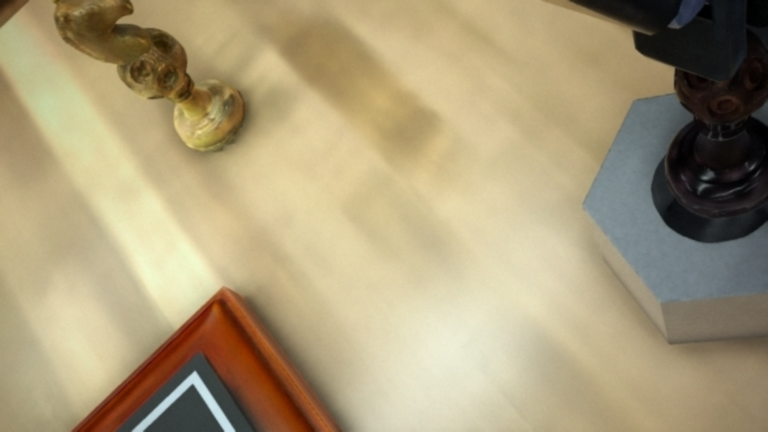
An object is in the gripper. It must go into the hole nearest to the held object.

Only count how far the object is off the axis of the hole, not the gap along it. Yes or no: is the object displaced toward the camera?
No
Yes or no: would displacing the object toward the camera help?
Yes
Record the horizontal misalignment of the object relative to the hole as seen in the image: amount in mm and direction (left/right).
2 mm right
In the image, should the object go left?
Yes
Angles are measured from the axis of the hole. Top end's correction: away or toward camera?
toward
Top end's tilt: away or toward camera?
away
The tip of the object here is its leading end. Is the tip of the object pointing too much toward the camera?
Yes
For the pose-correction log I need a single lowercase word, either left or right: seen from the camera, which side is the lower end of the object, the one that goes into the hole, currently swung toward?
right
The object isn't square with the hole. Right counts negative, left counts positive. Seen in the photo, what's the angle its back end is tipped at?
2°
